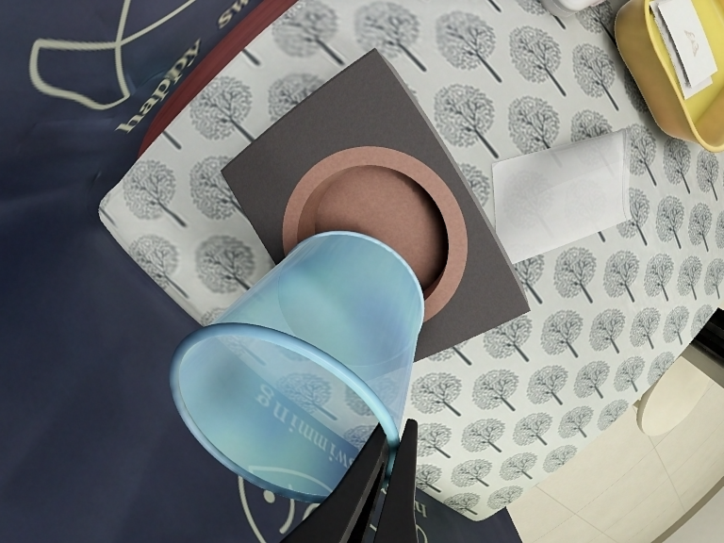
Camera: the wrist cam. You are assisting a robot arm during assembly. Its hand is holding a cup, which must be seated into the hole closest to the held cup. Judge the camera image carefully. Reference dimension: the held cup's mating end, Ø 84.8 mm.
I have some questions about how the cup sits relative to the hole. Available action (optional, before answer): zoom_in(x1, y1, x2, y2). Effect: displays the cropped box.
zoom_in(150, 60, 580, 490)
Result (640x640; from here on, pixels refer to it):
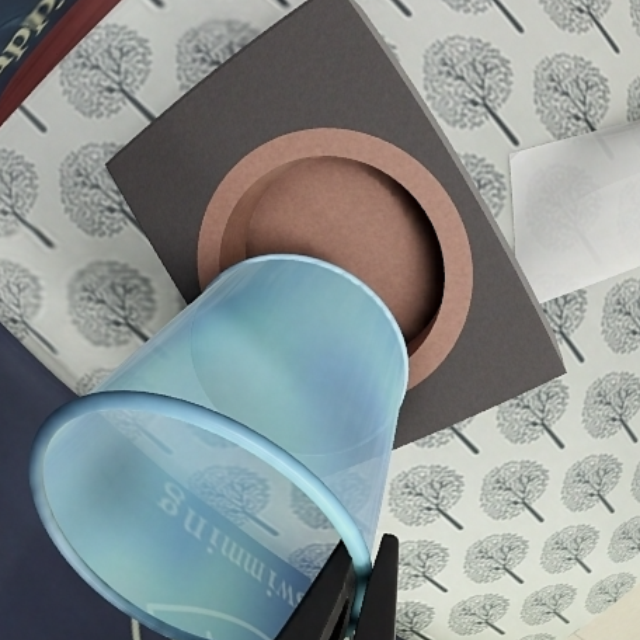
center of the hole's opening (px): x=325, y=275
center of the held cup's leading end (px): x=294, y=362
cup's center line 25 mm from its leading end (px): x=273, y=397
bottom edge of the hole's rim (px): x=325, y=383
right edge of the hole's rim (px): x=444, y=284
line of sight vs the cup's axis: 33.4 degrees
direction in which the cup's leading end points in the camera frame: [0.24, -0.40, 0.88]
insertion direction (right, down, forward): [0.29, -0.29, 0.91]
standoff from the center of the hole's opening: 11 mm
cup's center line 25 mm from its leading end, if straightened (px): x=269, y=389
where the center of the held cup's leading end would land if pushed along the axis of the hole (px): x=303, y=351
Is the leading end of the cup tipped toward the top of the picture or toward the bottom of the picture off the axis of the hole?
up
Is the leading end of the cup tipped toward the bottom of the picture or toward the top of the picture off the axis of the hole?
up
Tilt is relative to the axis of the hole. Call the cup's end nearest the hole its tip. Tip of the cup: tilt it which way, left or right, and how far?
3.0° to the right
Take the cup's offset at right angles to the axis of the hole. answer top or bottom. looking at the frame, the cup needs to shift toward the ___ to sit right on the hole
top
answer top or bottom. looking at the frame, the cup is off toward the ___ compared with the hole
bottom
